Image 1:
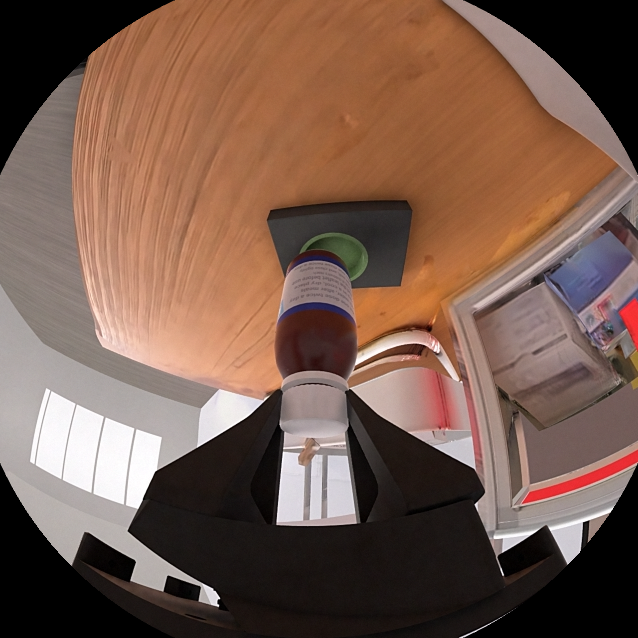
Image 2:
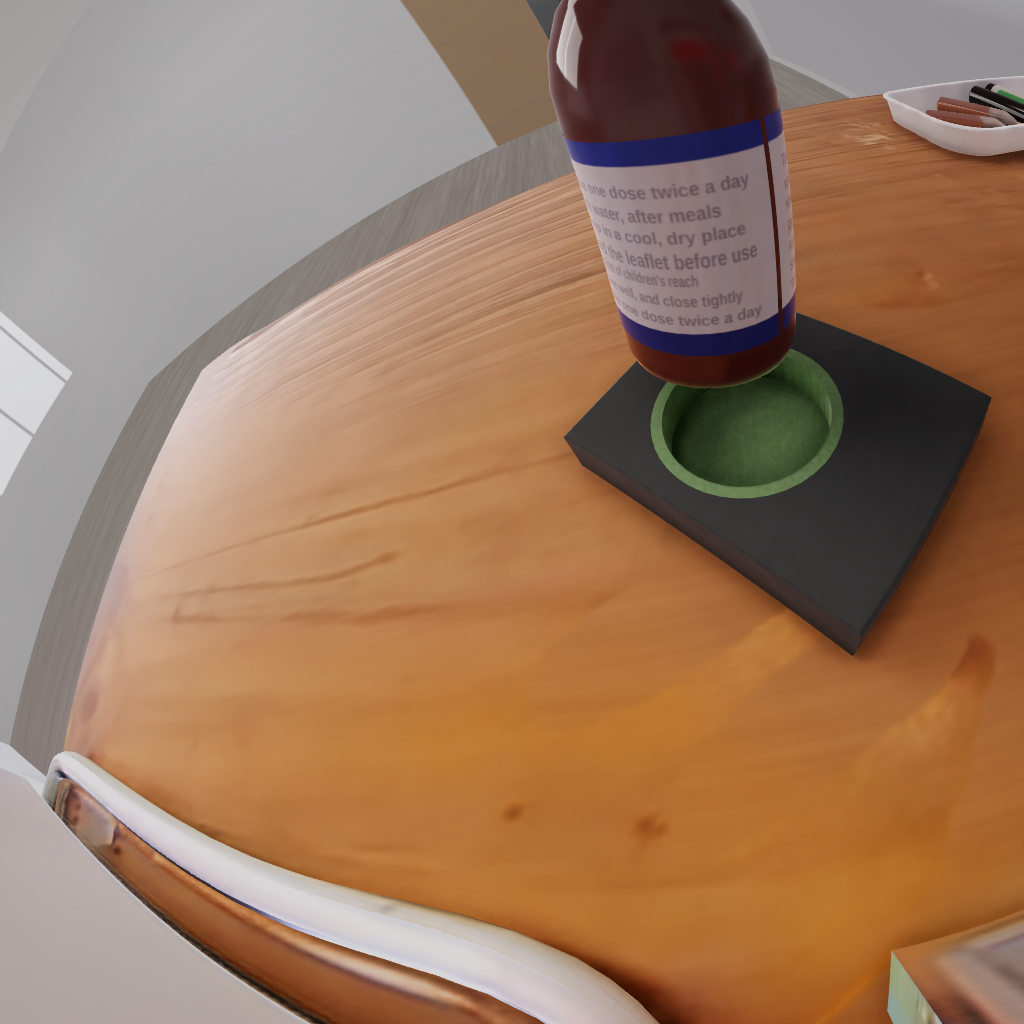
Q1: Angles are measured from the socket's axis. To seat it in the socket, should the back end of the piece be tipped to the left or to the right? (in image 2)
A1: left
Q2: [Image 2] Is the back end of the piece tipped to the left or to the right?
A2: right
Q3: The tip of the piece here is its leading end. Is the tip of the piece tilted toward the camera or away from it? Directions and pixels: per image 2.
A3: toward
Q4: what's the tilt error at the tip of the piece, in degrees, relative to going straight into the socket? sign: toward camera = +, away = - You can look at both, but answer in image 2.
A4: +5°
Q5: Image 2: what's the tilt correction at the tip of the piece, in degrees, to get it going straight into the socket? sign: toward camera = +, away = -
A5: -5°
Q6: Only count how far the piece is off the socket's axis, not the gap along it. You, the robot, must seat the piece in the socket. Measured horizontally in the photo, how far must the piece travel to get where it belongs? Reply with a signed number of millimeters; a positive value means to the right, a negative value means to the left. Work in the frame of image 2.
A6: +4.4 mm
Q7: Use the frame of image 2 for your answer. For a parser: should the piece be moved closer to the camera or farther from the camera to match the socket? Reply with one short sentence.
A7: It should be moved closer to the camera.
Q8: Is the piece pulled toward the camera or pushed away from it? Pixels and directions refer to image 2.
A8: pushed
